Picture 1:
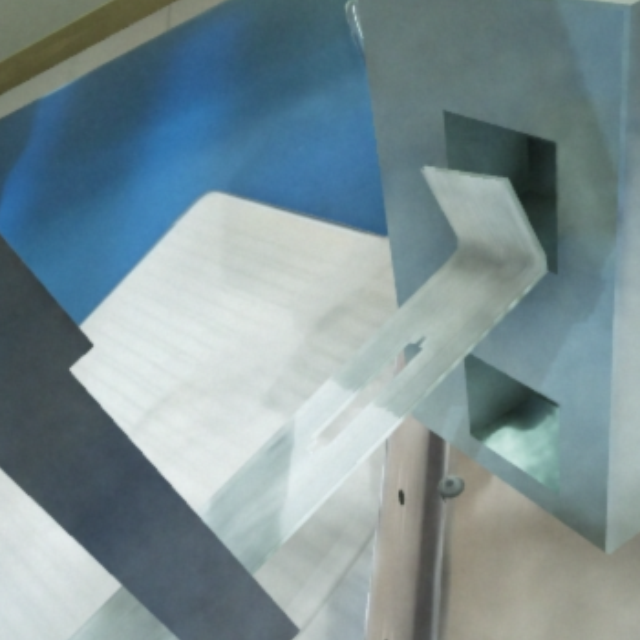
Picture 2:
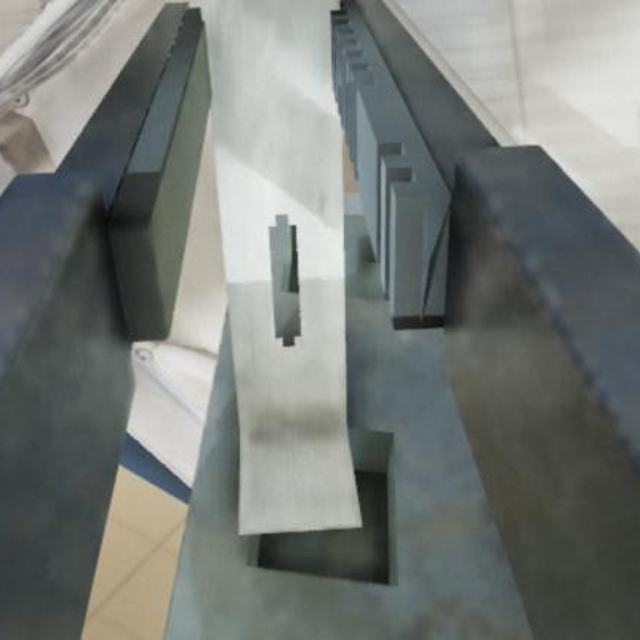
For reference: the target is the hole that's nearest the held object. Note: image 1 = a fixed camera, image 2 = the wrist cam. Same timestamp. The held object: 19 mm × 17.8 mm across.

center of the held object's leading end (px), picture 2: (296, 477)
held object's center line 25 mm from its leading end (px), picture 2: (290, 359)
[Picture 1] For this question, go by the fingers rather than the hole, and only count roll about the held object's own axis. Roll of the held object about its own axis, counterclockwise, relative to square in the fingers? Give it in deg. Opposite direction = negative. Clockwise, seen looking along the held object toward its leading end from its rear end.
1
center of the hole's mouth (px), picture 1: (499, 190)
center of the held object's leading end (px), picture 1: (485, 215)
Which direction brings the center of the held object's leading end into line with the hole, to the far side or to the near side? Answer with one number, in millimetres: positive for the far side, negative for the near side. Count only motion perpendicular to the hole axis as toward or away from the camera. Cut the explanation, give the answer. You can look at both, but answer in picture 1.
4.1
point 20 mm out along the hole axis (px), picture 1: (404, 240)
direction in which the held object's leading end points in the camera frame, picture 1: [0.71, -0.69, 0.16]
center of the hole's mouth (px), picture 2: (325, 494)
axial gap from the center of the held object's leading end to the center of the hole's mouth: 7.5 mm
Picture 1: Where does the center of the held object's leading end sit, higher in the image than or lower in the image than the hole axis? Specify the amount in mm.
2.5 mm lower
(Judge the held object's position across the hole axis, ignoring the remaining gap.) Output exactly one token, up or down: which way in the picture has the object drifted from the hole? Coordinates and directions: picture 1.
down
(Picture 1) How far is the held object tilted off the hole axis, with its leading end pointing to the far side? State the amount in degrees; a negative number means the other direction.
-8
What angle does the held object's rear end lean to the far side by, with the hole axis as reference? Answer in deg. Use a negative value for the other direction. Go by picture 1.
8
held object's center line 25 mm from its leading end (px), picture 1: (377, 323)
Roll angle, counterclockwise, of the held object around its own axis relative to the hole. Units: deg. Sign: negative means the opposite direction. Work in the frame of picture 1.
9
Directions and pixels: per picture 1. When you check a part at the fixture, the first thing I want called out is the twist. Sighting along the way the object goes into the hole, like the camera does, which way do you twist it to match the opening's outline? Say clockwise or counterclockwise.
clockwise
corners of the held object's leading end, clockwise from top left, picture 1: (422, 165), (507, 177), (552, 267), (467, 246)
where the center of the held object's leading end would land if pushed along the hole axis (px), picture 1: (520, 196)
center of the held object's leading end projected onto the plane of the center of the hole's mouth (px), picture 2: (297, 494)
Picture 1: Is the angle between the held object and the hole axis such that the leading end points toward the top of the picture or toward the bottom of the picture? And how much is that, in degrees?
16 deg up
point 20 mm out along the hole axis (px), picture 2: (325, 445)
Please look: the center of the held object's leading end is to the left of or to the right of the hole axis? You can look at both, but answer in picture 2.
left
